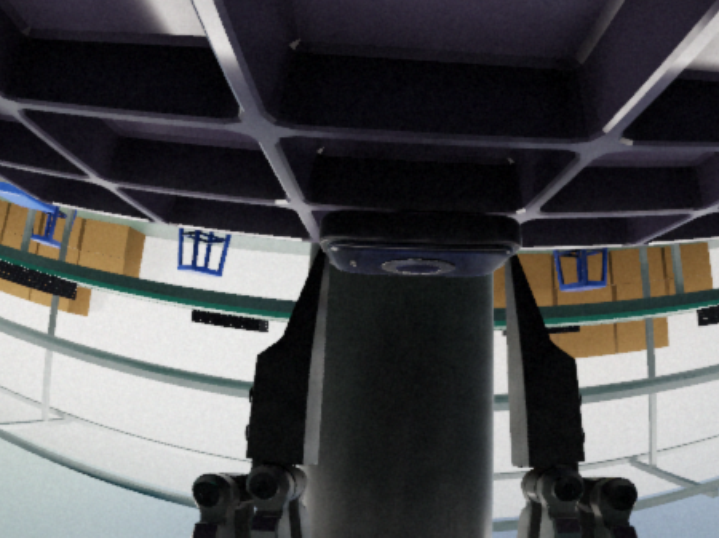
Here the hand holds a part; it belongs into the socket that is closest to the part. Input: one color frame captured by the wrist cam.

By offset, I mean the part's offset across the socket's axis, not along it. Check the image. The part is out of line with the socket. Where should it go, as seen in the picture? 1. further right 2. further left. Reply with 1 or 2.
1
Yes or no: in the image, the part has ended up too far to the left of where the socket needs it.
Yes
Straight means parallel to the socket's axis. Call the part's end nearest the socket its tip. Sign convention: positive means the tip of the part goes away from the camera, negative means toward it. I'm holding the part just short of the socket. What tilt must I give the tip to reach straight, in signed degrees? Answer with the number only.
-3
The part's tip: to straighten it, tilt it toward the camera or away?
Toward, by 3°.
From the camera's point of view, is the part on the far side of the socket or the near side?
The far side
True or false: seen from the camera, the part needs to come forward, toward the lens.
True
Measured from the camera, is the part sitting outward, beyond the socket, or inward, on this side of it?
Outward
